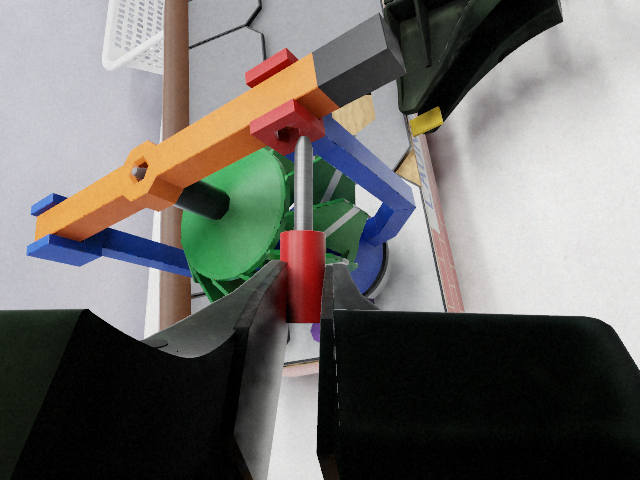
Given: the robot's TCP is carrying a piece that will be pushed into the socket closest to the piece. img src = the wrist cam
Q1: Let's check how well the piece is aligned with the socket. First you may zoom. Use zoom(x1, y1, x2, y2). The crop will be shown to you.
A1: zoom(250, 110, 370, 230)
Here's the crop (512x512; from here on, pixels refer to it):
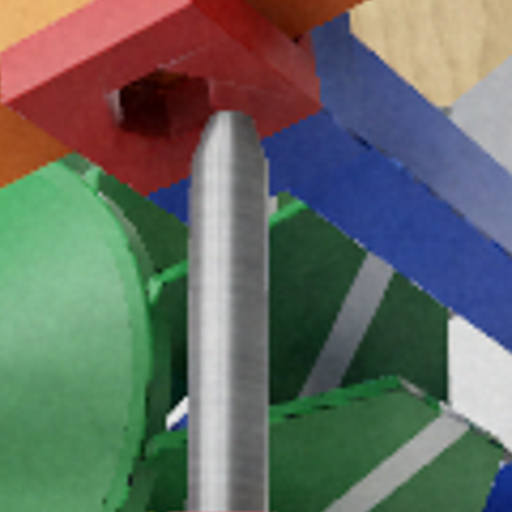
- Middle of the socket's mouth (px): (164, 107)
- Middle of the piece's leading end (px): (230, 116)
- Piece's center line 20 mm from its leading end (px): (228, 370)
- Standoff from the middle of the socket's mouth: 1.9 mm
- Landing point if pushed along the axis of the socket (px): (227, 95)
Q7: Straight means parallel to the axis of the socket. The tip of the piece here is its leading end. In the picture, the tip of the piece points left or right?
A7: right
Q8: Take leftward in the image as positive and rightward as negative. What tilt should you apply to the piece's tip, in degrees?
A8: 8°
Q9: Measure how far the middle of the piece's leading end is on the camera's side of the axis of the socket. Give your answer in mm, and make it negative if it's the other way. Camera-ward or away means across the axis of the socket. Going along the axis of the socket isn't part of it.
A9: 0.5
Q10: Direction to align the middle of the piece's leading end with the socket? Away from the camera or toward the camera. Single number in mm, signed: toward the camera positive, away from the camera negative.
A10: -0.5
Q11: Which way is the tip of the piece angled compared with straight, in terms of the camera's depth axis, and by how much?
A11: Toward the camera, 14°
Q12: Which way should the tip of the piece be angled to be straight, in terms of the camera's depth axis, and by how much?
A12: Away from the camera, 14°
